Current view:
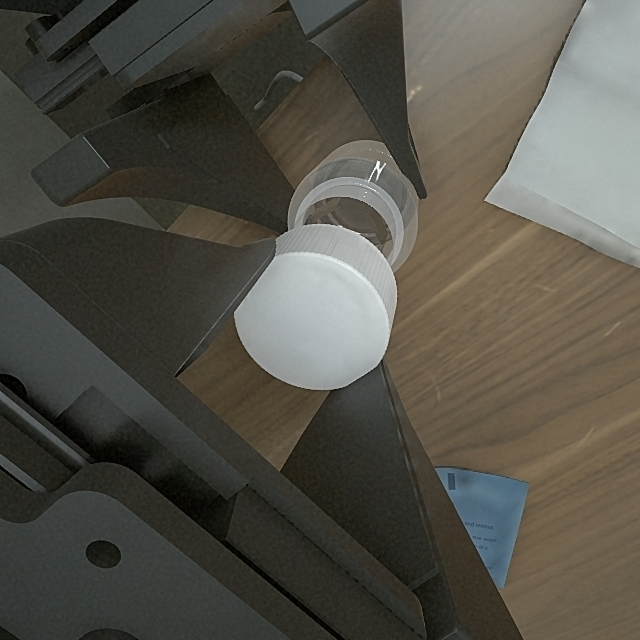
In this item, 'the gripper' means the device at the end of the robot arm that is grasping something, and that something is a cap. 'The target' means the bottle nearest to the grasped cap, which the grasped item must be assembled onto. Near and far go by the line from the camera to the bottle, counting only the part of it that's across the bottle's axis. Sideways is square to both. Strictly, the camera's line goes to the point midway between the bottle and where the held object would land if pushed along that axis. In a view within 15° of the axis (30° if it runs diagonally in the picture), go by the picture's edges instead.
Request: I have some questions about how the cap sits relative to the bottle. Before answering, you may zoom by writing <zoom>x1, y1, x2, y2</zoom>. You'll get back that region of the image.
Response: <zoom>200, 160, 450, 410</zoom>
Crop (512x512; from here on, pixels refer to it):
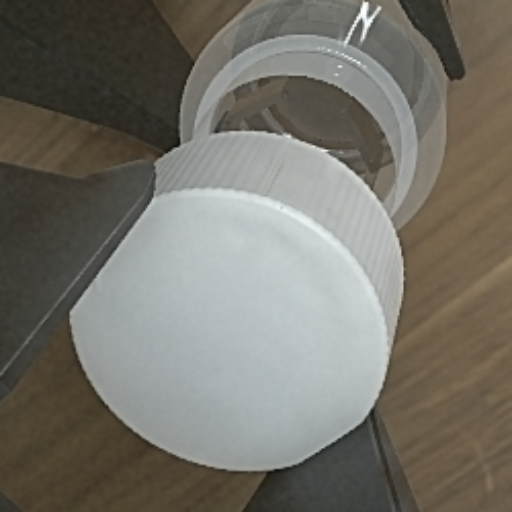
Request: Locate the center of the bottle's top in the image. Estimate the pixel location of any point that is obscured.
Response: (291, 176)
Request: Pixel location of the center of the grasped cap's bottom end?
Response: (256, 270)
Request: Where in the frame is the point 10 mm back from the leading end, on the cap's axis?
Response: (239, 308)
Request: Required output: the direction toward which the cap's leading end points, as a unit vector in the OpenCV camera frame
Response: [0.21, -0.50, 0.84]
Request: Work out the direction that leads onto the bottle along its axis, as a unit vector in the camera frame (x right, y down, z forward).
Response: [0.17, -0.43, 0.89]
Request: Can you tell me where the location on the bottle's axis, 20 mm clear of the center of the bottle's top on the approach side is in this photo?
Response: (271, 222)
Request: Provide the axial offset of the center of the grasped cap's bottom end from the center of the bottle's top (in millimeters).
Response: 32
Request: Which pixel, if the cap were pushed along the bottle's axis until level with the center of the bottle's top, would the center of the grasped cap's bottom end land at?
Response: (290, 189)
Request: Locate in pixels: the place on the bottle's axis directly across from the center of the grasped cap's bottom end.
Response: (257, 255)
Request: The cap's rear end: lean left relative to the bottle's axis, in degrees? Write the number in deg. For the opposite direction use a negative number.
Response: 1
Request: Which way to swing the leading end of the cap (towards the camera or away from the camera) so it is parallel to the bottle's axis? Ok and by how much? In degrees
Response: 5 deg away
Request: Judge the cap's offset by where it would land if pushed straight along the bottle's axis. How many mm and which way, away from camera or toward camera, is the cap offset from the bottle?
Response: 2 mm away from the camera.
